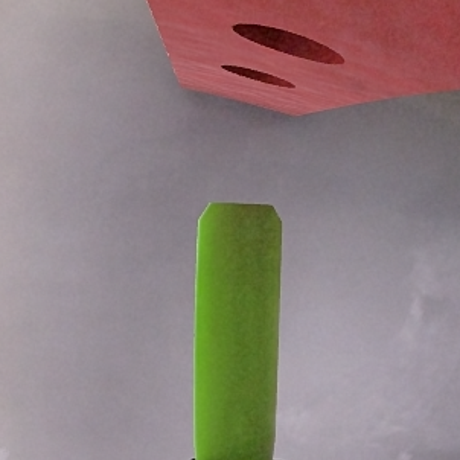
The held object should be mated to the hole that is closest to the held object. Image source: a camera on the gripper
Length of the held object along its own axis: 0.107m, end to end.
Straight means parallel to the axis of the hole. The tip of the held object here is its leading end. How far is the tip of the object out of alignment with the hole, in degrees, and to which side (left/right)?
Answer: 13 degrees, left

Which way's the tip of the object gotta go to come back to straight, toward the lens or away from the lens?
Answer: Toward

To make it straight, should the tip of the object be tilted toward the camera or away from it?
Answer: The tip should be tilted 8° toward the camera.

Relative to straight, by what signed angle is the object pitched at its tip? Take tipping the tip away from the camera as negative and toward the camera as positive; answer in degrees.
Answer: -8°

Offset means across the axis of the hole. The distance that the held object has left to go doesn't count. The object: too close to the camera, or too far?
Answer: Too far

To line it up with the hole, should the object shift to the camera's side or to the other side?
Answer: the camera's side
